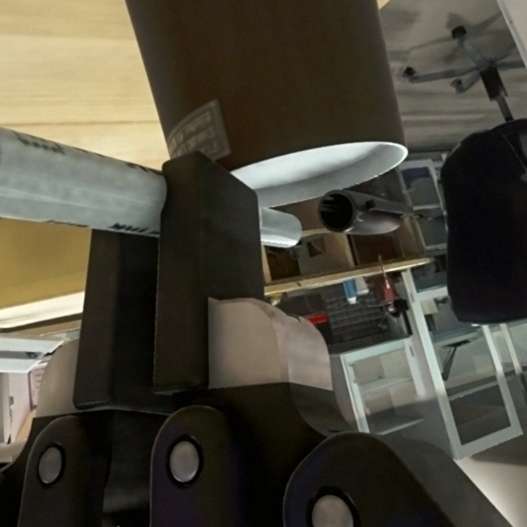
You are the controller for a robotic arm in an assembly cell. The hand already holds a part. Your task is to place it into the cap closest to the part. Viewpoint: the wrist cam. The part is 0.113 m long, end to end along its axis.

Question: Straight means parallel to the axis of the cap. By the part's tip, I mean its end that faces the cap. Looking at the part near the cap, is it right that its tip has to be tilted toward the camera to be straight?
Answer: Yes
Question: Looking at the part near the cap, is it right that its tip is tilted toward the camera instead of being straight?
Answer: No
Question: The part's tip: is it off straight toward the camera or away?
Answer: Away, by 6°.
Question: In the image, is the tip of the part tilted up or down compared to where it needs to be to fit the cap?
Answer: down
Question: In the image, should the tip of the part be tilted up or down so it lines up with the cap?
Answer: up
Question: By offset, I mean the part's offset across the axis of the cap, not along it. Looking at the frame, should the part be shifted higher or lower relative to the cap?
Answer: Higher
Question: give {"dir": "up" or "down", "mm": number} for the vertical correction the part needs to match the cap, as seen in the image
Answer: {"dir": "up", "mm": 6.6}
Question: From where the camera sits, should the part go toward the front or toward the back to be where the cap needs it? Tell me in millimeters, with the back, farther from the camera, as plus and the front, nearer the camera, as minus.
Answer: -4.3 mm
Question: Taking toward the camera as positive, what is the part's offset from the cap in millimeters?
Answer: -4.3 mm
